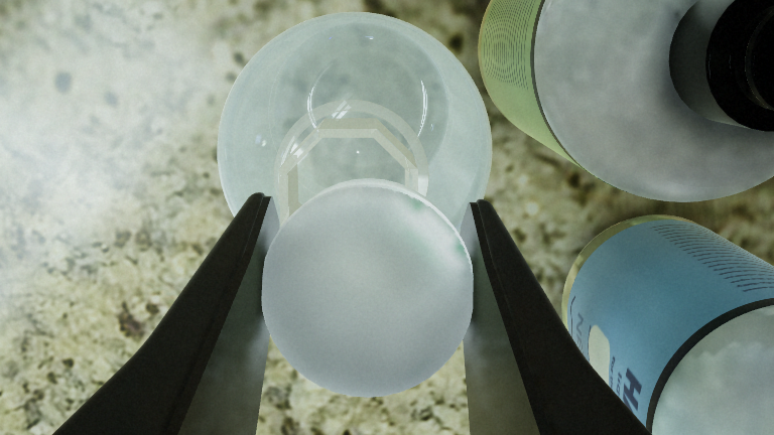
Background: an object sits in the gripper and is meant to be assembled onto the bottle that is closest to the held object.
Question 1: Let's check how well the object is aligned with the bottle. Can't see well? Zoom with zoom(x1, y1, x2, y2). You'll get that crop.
zoom(120, 55, 500, 435)
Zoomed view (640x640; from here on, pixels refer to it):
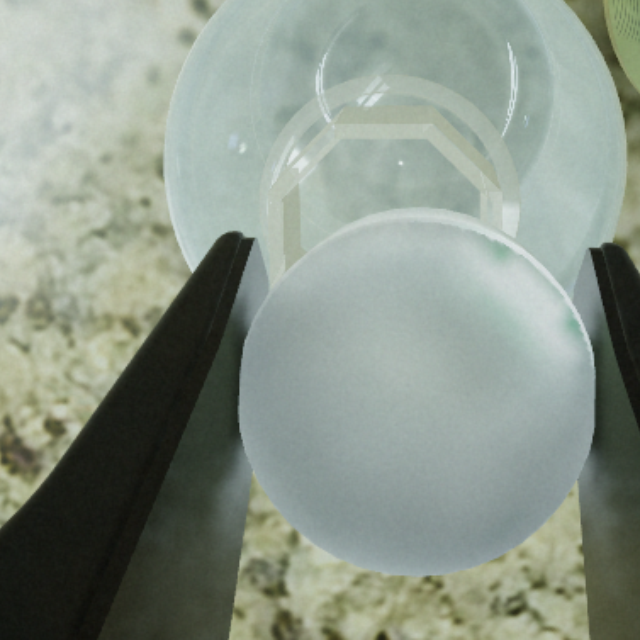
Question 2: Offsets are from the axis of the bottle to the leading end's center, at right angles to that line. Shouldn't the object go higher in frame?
Yes
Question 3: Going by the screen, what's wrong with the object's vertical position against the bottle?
It's low
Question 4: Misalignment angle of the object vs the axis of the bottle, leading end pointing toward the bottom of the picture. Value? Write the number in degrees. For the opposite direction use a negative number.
9
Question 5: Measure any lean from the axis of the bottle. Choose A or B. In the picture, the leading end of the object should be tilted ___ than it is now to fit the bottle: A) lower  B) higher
B
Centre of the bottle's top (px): (385, 239)
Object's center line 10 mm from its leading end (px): (418, 383)
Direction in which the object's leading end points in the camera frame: [-0.02, -0.07, 1.00]
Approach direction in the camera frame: [-0.02, -0.23, 0.97]
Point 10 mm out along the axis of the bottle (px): (381, 263)
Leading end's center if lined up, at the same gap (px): (382, 254)
